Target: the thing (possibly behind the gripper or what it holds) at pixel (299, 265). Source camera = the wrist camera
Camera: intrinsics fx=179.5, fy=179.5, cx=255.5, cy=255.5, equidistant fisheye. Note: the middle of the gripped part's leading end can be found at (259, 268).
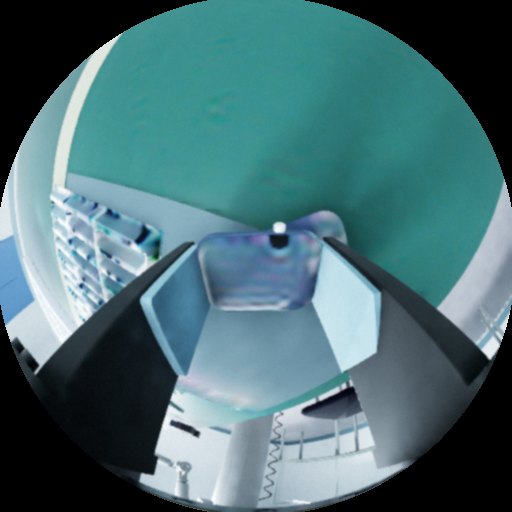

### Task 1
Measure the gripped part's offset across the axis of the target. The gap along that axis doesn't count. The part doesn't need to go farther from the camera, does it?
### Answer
Yes, it does.

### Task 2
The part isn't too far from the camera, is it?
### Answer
No, it isn't.

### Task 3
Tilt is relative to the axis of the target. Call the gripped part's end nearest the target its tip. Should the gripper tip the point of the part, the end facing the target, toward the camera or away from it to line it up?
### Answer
Away from it

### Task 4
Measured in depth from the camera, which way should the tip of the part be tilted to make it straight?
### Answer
Away from the camera

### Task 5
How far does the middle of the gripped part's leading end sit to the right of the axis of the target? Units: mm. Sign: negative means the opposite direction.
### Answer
-16.0

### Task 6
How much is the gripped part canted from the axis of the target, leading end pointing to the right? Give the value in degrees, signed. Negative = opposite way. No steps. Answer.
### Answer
-9

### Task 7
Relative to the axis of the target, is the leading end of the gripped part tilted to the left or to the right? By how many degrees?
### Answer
Left, 9°
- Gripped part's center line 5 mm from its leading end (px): (259, 275)
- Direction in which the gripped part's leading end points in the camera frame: [0.00, -0.49, 0.87]
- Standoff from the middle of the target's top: 8.7 mm
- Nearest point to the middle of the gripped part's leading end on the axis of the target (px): (300, 275)
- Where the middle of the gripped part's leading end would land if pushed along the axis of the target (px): (262, 259)
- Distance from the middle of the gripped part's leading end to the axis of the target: 16.1 mm
